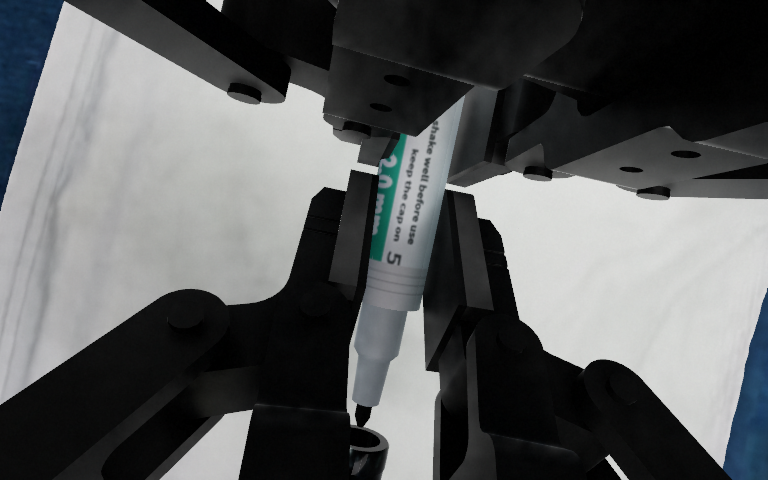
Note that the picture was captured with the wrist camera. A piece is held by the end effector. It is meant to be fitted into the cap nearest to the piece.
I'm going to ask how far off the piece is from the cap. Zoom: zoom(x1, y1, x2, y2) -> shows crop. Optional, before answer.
zoom(310, 280, 510, 480)
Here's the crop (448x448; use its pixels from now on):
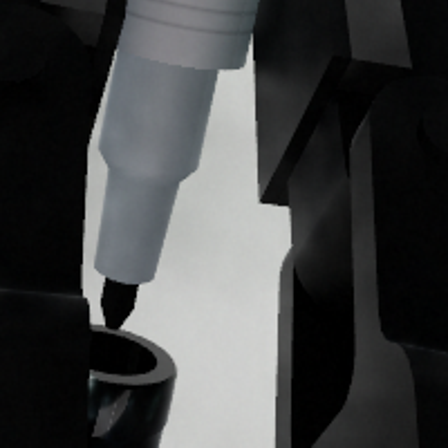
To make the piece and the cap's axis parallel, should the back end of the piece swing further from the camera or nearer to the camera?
Further
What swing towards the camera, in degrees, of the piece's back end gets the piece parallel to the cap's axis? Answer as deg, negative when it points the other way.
-6
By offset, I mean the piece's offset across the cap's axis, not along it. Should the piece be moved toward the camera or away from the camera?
away from the camera
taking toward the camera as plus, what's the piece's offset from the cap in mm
+1.6 mm
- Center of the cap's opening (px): [106, 351]
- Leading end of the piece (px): [112, 327]
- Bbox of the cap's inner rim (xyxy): [55, 330, 156, 375]
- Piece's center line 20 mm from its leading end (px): [148, 151]
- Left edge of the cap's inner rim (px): [55, 340]
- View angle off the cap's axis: 69°
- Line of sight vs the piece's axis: 65°
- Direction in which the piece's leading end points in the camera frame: [-0.20, 0.98, 0.07]
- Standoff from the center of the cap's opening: 3.3 mm
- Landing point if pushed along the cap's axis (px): [106, 357]
